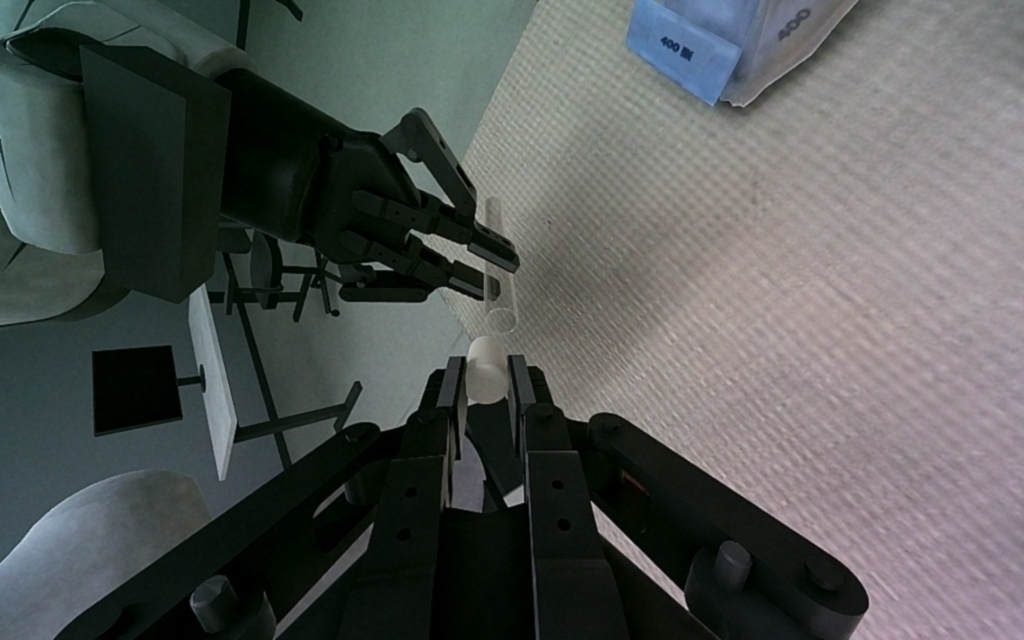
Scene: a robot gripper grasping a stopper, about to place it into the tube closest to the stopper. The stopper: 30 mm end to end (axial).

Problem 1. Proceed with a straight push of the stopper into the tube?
No. Swing the stopper's back end 14 deg to the far side, pivoting on its leading end. Move the stopper 8.7 mm right and 10.9 mm to the far side. Then slide it straight in.
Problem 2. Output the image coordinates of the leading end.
[486, 349]
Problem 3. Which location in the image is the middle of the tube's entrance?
[501, 322]
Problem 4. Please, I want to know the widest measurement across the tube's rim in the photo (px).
30 px
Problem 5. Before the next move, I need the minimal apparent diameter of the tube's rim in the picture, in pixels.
23 px
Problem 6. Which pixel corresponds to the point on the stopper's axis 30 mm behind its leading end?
[486, 386]
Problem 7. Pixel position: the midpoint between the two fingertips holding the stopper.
[487, 384]
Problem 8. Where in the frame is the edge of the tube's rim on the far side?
[501, 333]
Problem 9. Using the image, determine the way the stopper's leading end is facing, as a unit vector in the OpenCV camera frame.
[-0.07, -0.41, 0.91]
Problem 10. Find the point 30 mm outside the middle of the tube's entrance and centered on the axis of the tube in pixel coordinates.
[504, 358]
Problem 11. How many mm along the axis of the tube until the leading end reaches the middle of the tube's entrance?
34.4 mm
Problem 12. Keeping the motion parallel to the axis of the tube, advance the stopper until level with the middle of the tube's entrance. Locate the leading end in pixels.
[485, 307]
